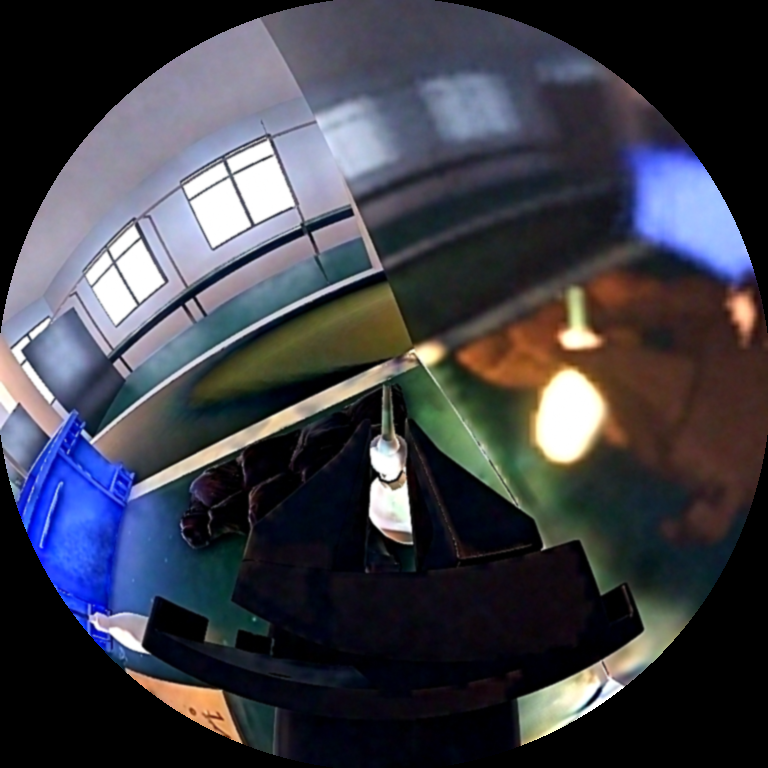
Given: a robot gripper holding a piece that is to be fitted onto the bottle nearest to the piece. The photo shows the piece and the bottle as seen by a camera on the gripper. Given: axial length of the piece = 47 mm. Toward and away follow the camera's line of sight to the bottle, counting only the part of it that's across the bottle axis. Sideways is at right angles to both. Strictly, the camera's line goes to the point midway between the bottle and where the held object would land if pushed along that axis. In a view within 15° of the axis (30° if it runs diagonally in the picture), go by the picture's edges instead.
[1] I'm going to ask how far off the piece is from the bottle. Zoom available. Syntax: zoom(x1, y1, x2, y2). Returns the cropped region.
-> zoom(310, 390, 440, 520)
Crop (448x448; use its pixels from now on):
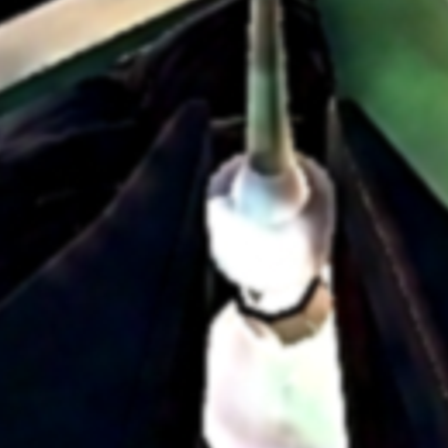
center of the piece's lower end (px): (271, 239)
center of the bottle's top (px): (274, 281)
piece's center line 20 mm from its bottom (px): (269, 150)
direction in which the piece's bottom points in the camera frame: [0.03, 0.72, 0.69]
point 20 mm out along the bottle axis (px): (227, 201)
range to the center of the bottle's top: 12.0 cm
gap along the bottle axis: 2.3 mm
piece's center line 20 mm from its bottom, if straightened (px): (224, 153)
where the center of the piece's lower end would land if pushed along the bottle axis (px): (276, 248)
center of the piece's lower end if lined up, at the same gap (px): (269, 272)
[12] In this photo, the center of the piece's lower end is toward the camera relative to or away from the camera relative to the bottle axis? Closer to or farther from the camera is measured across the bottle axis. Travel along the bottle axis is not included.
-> away
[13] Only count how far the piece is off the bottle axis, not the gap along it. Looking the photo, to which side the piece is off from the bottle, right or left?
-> Right
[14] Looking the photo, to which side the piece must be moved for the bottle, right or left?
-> Left
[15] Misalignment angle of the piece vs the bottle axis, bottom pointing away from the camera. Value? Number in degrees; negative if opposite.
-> +6
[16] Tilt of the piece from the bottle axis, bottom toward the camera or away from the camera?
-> away
